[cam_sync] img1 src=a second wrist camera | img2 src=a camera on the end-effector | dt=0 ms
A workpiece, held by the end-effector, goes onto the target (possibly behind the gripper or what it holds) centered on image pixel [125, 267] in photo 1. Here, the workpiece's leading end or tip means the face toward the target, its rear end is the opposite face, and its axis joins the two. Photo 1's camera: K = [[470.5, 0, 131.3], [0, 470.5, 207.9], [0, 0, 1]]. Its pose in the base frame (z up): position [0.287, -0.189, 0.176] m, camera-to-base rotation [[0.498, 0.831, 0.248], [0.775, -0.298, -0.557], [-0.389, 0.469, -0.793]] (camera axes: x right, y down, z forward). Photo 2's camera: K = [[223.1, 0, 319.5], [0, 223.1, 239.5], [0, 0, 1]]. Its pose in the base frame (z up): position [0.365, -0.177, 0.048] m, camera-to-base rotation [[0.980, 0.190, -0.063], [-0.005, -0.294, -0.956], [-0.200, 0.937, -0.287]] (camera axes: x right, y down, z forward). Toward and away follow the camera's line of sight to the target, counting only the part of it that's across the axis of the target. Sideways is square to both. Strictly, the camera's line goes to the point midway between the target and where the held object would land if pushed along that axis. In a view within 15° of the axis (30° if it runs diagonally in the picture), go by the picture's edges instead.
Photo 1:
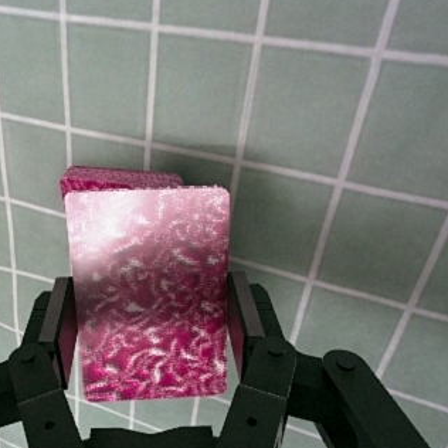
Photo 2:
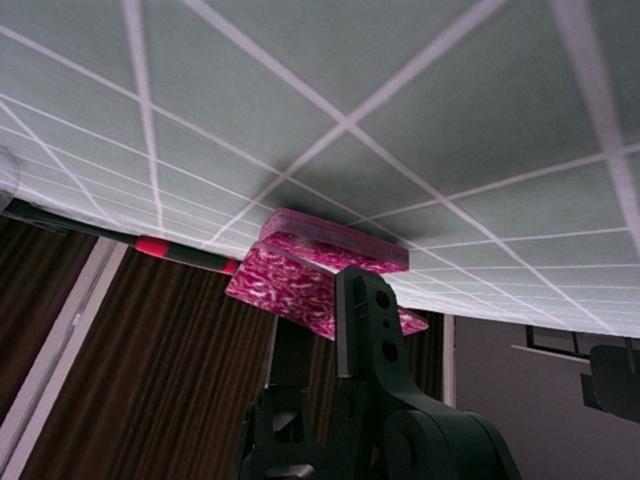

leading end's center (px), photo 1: [150, 296]
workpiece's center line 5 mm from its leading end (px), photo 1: [150, 303]
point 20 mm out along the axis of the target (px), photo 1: [107, 293]
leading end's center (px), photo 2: [321, 303]
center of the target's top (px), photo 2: [329, 257]
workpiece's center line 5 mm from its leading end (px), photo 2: [319, 312]
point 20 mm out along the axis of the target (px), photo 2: [323, 287]
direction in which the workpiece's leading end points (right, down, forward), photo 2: [0.19, -0.73, 0.65]
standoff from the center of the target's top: 31 mm
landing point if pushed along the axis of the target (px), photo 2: [332, 246]
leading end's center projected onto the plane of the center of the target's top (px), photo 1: [175, 253]
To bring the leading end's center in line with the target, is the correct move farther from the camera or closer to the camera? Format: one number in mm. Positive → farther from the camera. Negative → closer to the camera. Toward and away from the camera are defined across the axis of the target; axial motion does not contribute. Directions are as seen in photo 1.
23
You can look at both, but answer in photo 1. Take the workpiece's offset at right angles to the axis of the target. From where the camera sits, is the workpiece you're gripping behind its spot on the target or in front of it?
In front
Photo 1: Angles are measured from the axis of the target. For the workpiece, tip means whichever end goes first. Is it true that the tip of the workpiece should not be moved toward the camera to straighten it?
No
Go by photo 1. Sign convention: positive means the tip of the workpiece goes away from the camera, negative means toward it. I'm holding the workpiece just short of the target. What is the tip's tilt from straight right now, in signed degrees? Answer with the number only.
21
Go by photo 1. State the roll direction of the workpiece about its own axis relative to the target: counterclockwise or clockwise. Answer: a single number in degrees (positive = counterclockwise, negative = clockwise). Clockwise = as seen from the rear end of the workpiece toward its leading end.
1
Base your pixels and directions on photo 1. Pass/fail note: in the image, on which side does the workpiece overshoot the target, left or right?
Right
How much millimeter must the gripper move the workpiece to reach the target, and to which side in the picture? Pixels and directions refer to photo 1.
15 mm to the left
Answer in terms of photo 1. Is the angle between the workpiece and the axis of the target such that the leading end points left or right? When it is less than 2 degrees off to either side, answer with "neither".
left
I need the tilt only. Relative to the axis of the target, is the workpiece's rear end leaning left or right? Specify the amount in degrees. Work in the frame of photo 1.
right, 13 degrees
